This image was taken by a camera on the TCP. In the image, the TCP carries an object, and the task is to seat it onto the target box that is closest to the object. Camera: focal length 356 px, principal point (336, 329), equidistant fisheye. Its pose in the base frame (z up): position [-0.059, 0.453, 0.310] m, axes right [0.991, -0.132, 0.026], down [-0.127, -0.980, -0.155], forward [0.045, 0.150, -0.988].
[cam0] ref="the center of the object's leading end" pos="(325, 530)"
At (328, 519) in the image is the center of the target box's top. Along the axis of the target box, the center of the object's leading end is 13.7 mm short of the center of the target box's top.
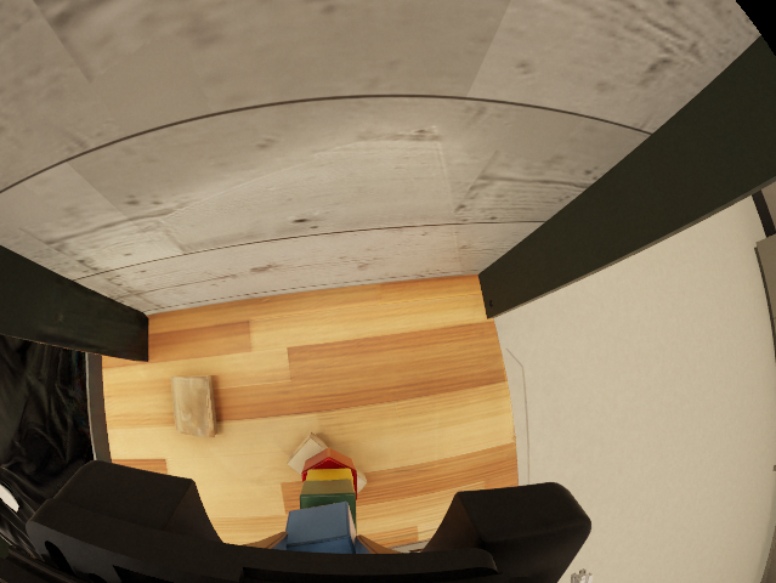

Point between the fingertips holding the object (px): (318, 541)
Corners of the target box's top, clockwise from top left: (299, 494), (355, 493), (356, 541), (301, 543)
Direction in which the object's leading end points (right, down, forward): [-0.01, -0.09, 1.00]
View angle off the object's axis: 37°
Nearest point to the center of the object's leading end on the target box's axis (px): (328, 529)
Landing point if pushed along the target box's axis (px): (325, 520)
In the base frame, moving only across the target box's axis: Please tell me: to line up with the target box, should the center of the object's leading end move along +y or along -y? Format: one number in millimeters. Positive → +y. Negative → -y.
0.2
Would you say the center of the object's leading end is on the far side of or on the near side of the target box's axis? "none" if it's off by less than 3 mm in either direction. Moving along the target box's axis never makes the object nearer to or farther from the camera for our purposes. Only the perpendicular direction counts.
none
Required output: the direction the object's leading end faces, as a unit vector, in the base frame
[0.04, 0.24, -0.97]
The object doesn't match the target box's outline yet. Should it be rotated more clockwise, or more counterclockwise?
It should be rotated more clockwise.
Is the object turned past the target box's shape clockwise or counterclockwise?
counterclockwise
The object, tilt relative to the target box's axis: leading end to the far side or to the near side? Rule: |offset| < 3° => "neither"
Near side
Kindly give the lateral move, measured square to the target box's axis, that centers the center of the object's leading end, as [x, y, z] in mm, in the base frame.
[1.6, 0.2, 0.0]
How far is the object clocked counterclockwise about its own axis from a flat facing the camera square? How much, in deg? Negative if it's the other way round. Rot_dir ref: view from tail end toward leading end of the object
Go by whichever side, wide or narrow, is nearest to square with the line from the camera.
14
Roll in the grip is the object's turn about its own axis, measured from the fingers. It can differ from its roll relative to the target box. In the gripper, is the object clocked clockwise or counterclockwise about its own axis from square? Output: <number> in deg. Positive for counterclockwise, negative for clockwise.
16
